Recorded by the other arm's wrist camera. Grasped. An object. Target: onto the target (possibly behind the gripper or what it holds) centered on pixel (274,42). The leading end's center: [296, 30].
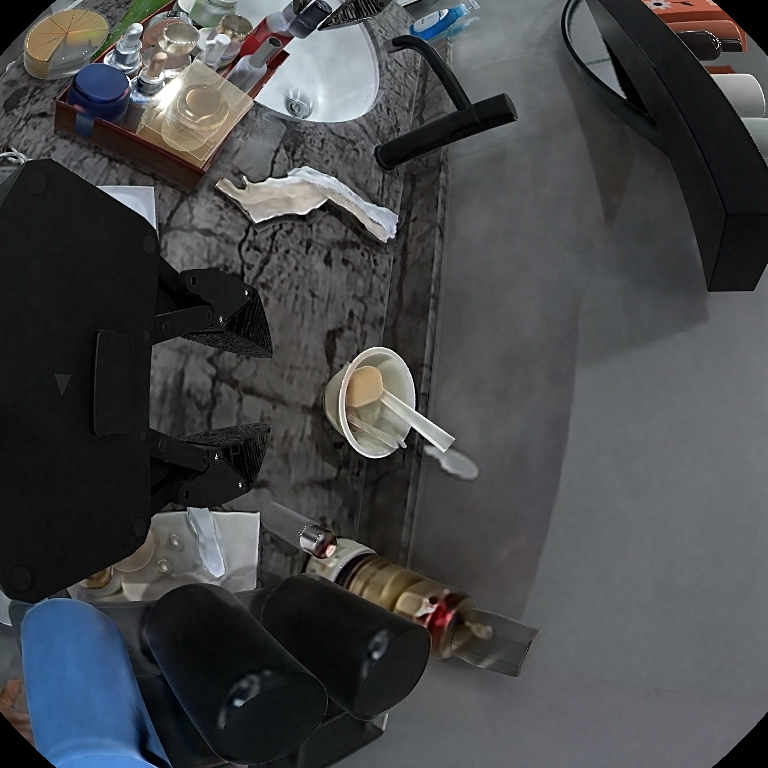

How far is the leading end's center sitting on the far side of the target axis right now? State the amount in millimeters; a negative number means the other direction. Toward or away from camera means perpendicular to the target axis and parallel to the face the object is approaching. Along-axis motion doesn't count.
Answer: 2.0
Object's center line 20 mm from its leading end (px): [312, 16]
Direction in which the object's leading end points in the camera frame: [-0.74, 0.02, 0.67]
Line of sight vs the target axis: 57°
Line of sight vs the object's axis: 62°
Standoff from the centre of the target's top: 21.7 mm
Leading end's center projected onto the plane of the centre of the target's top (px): [281, 45]
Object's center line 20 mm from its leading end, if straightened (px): [312, 16]
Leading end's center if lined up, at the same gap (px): [289, 27]
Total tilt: 1°
